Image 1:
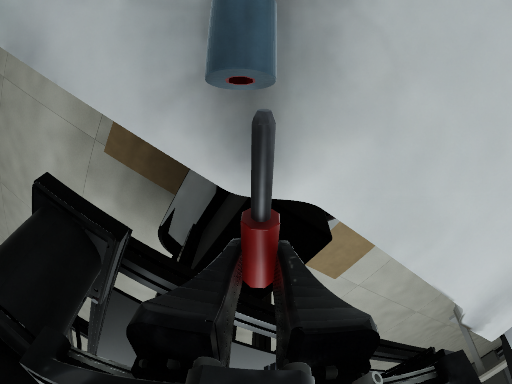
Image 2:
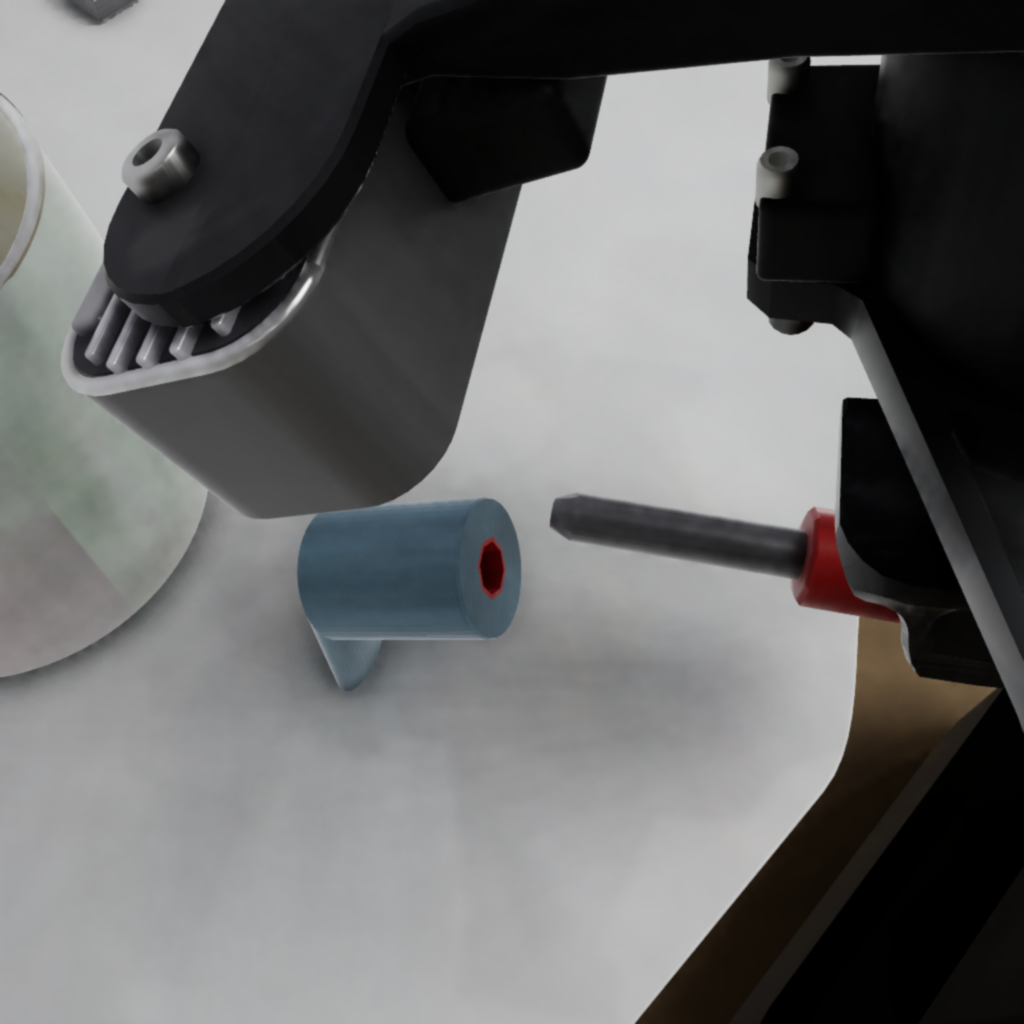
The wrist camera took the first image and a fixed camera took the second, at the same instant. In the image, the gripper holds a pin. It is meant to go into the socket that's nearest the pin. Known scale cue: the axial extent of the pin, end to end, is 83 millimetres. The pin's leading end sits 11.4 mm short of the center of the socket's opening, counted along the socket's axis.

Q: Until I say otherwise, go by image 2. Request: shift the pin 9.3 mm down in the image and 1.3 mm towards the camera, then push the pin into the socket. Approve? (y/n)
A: No. Tilt the pin's tail end 12 degrees up in the image and 21 degrees towards the camera, pivoting on its leading end. Then make that move, and slide it straight in.
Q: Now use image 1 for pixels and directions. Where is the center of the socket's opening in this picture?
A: (240, 80)
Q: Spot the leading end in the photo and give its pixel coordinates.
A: (264, 110)
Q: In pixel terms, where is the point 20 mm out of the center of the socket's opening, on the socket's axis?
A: (238, 136)
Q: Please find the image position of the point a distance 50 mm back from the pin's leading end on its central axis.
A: (260, 228)
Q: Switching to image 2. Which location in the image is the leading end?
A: (551, 512)
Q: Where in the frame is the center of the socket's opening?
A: (492, 568)
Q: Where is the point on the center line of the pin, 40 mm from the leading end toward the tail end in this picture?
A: (781, 551)
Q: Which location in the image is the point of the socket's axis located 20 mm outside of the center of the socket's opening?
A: (597, 564)
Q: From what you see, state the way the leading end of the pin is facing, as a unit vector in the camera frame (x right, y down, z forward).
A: [-0.98, -0.17, 0.08]
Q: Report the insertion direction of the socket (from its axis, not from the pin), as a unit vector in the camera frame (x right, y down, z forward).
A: [-0.90, 0.05, 0.42]
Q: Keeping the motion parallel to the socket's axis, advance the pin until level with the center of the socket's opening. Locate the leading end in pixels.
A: (493, 516)
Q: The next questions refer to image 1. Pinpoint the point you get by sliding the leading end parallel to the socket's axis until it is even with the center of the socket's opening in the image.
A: (264, 77)
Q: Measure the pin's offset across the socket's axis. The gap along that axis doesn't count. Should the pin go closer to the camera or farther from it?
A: Farther
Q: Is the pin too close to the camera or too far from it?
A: Too close
